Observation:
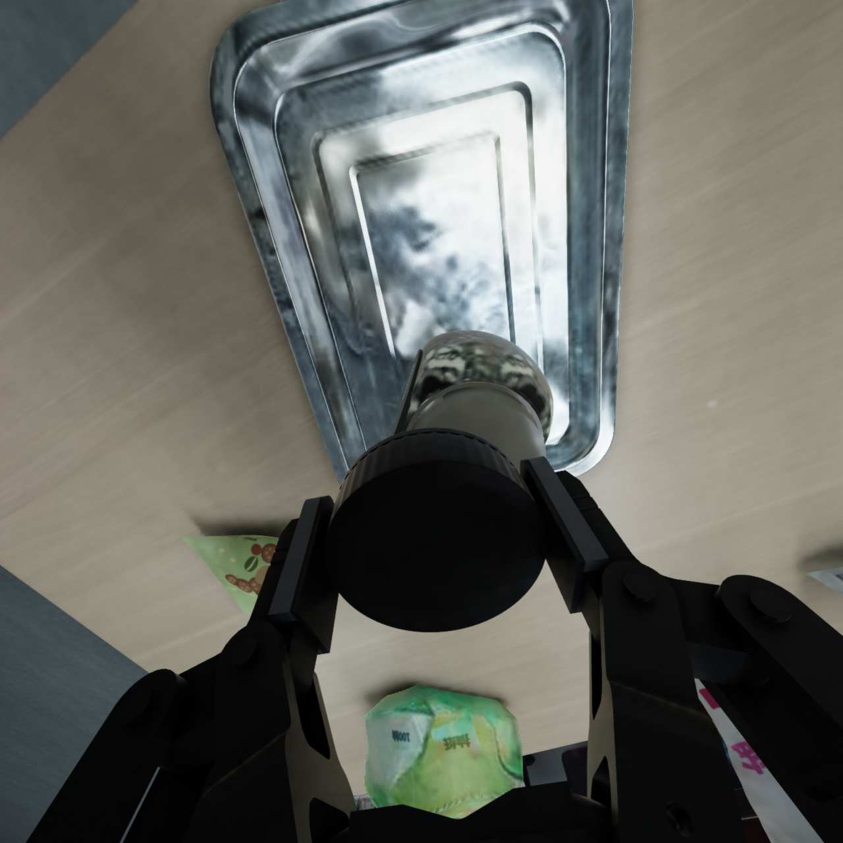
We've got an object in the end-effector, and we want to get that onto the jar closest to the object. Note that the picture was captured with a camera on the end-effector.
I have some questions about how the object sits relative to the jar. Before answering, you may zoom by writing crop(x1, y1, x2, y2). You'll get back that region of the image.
crop(220, 350, 570, 700)
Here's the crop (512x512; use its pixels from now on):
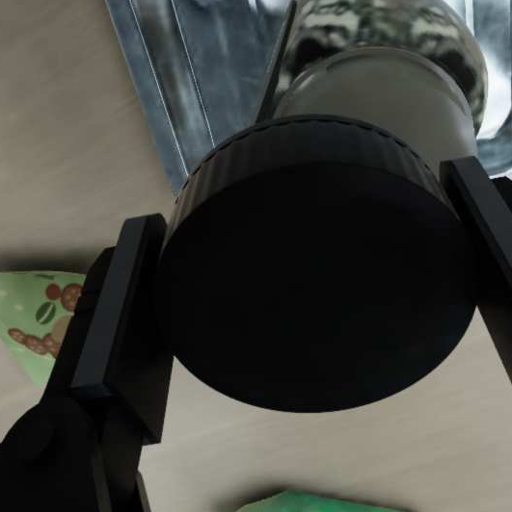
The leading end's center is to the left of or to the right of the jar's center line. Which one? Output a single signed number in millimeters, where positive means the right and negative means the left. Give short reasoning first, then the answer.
Leading end at [310, 238], jar at [377, 169]
Gap along the axis ≈ 26.1 mm
Pushed straight on, it lands at [309, 178]
Its miss has a component of 69.0 px to the left
Scale that way ≈ 3.58 px/mm
Offset = 69.0 / 3.58 = 19.3 mm
=> -19.3
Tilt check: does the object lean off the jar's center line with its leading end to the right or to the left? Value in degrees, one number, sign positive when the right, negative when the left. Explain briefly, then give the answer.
Leading end at [310, 238]
10 mm back along its center line: [313, 269]
If it were straight, that would be at [310, 269]
The difference has a component of 2.7 px to the right
At about 4.73 px/mm, that's 2.7 / 4.73 = 0.6 mm
Its tail end leans asin(0.6 / 10) = 3° that way, so its leading end points to the left
=> -3
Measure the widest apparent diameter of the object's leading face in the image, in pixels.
276
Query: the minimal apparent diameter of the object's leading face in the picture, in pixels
224
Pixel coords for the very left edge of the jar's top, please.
[279, 181]
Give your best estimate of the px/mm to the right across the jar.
3.6
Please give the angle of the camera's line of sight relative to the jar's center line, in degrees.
32
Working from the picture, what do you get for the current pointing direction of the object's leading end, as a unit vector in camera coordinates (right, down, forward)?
[-0.04, -0.38, 0.92]
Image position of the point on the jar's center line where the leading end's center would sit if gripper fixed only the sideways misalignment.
[394, 228]
